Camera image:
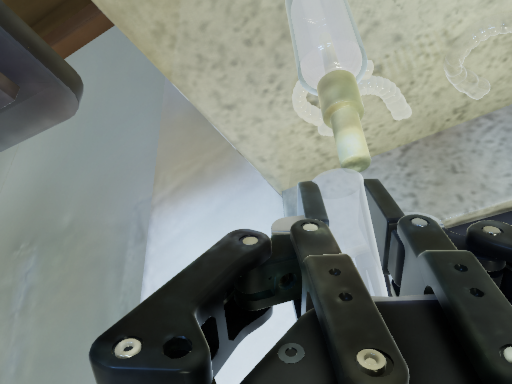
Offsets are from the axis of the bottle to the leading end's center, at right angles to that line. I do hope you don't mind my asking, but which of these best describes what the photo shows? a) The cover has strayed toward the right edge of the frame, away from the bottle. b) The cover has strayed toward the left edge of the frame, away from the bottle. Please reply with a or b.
b

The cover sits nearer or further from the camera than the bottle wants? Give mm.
Further, 3.5 mm.

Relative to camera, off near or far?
Far

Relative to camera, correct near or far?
Near
